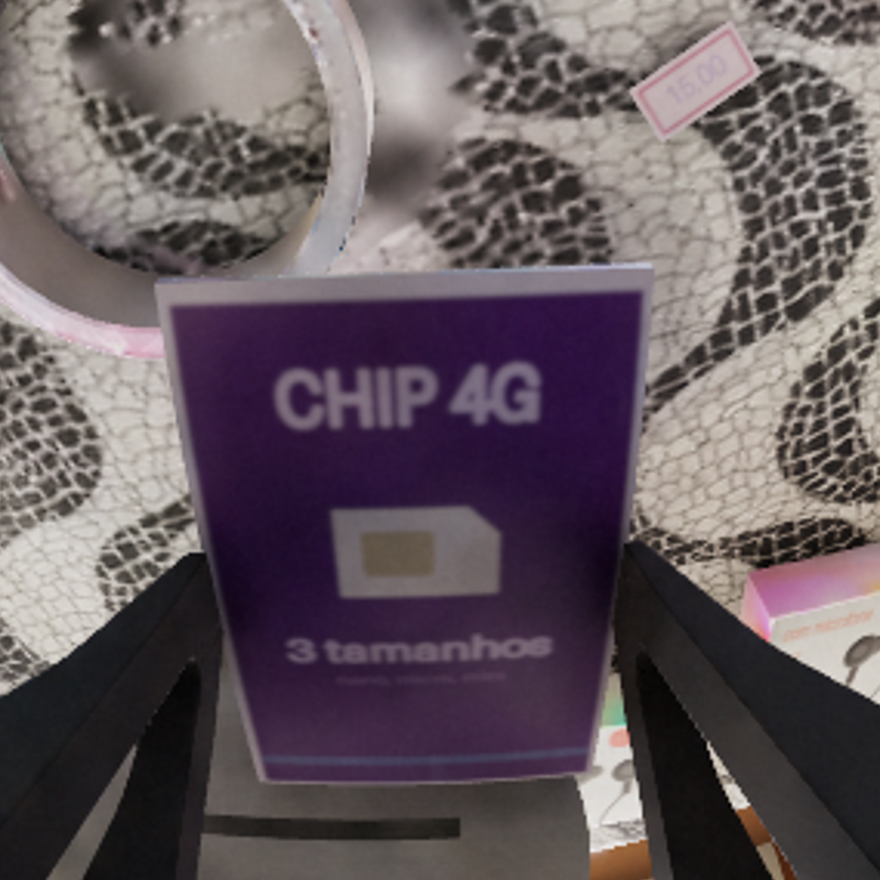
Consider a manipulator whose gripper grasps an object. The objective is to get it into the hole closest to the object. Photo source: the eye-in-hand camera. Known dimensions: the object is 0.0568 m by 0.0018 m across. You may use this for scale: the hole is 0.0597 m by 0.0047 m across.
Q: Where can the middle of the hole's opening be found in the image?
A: (299, 829)
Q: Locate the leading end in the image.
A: (425, 780)
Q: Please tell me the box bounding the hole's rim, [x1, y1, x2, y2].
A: [145, 808, 460, 838]
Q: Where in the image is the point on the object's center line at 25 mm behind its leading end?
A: (420, 688)
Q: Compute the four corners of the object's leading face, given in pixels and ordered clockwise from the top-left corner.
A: (262, 774), (588, 765), (590, 773), (261, 782)
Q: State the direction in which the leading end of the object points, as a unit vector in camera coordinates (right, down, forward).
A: [0.03, 0.95, 0.31]
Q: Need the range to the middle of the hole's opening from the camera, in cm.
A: 16.6 cm
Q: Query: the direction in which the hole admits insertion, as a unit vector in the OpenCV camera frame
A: [0.03, 0.92, 0.38]
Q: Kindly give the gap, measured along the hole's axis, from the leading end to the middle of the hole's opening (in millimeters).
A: 18
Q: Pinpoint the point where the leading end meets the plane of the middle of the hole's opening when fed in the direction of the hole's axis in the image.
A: (428, 826)
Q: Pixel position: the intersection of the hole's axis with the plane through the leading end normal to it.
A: (285, 783)
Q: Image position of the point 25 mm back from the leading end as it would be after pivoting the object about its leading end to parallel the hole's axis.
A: (420, 697)
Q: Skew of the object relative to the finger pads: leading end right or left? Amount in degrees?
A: 0.3° right
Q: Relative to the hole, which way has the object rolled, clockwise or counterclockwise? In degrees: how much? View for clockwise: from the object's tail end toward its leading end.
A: 0.4° clockwise
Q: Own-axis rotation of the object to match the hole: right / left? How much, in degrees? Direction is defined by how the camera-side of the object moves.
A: 0.4° right
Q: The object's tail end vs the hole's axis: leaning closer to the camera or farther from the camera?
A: farther
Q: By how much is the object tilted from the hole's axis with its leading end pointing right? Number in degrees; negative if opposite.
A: -1.0
